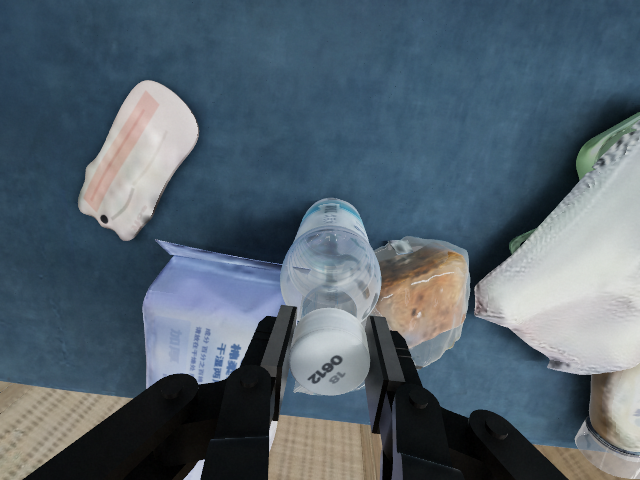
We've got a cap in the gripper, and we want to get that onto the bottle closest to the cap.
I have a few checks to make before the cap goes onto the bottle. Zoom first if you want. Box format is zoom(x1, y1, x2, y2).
zoom(260, 270, 380, 390)
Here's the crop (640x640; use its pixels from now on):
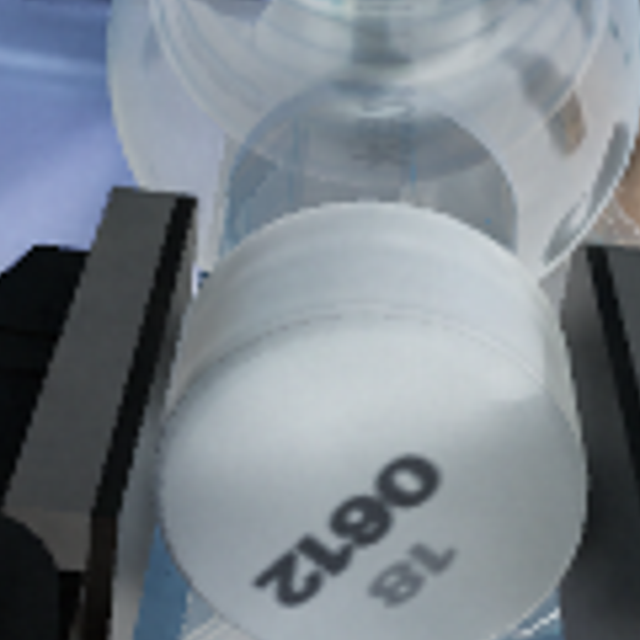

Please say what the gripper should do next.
Move the cap 2 mm closer to the camera. Then slide it straight on.

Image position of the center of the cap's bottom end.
(370, 362)

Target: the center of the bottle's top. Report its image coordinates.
(366, 316)

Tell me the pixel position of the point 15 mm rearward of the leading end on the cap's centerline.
(368, 499)

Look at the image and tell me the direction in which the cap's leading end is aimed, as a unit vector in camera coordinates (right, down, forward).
[0.04, -0.32, 0.95]

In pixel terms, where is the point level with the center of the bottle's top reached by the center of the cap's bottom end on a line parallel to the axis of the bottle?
(371, 340)
